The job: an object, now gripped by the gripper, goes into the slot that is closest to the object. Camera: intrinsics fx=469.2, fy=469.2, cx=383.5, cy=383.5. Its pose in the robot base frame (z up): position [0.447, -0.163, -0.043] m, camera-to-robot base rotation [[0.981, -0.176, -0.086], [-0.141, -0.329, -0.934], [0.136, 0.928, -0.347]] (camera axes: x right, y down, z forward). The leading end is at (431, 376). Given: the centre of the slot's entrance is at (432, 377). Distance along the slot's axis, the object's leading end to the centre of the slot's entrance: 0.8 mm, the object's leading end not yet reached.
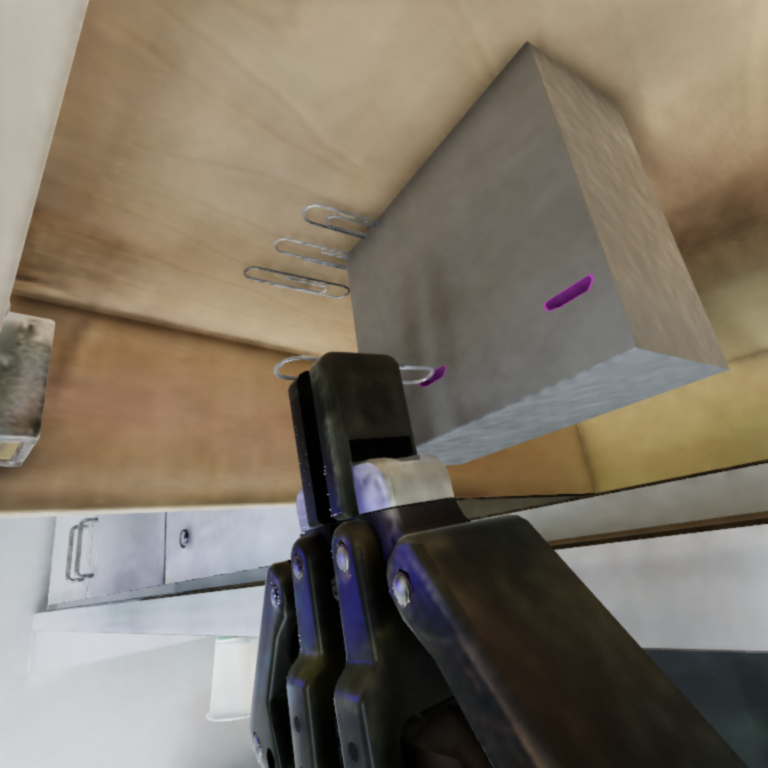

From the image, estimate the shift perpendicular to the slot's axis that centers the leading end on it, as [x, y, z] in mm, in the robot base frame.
[-0.4, -0.4, 0.1]
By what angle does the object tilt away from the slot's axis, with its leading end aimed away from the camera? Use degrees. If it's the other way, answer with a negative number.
1
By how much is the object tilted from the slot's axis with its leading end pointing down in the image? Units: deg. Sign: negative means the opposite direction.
-3
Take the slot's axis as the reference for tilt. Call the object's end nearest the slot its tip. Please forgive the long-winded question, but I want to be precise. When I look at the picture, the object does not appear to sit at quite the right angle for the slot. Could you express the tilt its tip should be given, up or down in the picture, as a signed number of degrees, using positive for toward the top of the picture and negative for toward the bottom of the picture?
-3°
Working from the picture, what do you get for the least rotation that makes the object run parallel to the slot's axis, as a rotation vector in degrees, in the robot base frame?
[-2, -3, 0]
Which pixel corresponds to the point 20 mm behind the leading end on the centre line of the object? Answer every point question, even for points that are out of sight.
(373, 373)
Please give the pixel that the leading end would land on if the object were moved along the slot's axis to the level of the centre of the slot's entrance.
(433, 376)
